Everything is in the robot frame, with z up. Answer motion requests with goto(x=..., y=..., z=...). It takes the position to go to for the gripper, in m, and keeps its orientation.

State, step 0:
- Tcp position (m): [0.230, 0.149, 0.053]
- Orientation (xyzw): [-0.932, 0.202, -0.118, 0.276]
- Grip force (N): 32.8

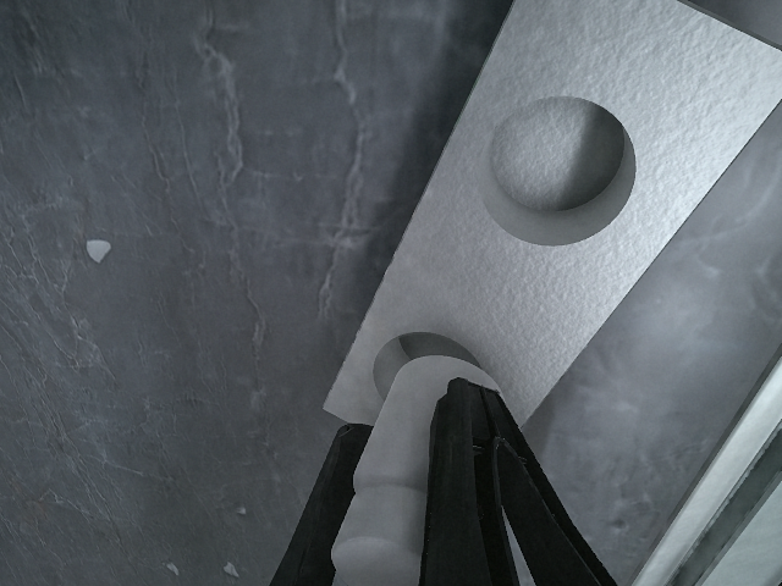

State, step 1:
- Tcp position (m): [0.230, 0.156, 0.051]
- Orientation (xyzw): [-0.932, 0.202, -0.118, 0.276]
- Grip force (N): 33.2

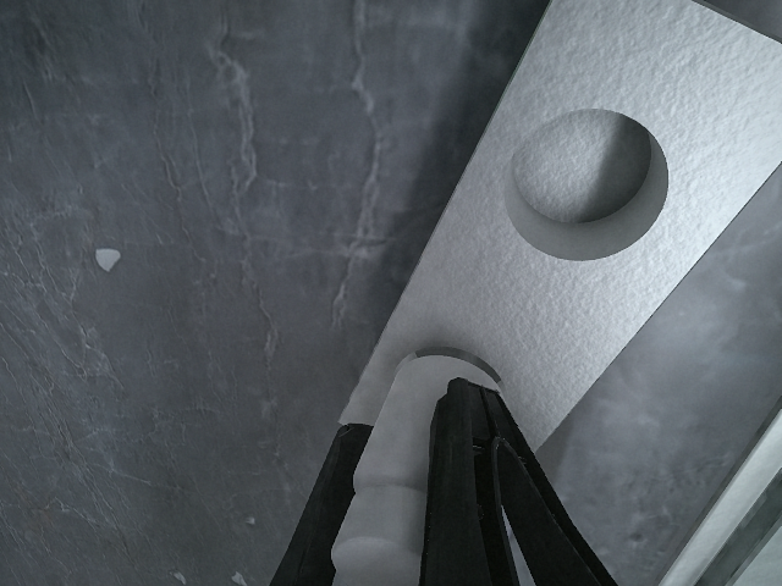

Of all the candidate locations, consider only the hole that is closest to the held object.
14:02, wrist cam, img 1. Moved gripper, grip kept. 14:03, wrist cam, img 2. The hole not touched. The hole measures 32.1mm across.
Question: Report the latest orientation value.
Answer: [-0.932, 0.202, -0.118, 0.276]
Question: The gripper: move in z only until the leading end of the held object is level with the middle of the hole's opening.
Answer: goto(x=0.230, y=0.156, z=0.049)
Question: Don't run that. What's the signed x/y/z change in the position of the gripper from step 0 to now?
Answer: [0.000, 0.007, -0.002]
